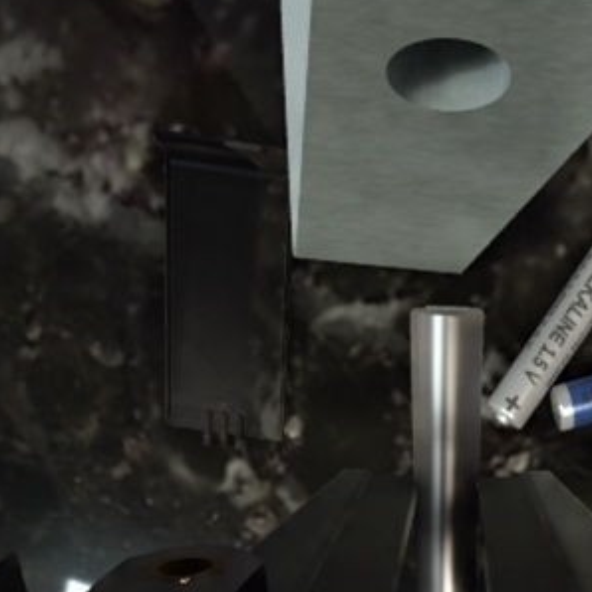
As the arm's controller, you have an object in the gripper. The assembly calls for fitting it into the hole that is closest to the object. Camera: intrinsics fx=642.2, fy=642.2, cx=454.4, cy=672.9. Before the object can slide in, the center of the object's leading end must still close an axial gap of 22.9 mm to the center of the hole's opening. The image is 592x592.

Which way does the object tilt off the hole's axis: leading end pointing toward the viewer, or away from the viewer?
toward
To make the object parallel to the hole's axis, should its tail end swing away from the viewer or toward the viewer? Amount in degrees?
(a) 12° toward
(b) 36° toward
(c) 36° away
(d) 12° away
a
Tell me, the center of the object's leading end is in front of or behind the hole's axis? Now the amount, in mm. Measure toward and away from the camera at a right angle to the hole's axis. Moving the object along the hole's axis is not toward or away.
behind, 6.7 mm
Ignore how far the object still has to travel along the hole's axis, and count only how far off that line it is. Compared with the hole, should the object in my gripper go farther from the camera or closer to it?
It should go closer to the camera.
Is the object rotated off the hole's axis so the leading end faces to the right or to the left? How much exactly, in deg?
left, 1°
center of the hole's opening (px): (448, 77)
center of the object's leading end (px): (447, 307)
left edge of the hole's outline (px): (385, 75)
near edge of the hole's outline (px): (448, 37)
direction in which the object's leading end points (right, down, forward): [0.01, -0.86, -0.50]
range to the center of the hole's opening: 10.4 cm
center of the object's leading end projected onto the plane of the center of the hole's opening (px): (450, 107)
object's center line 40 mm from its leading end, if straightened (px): (442, 590)
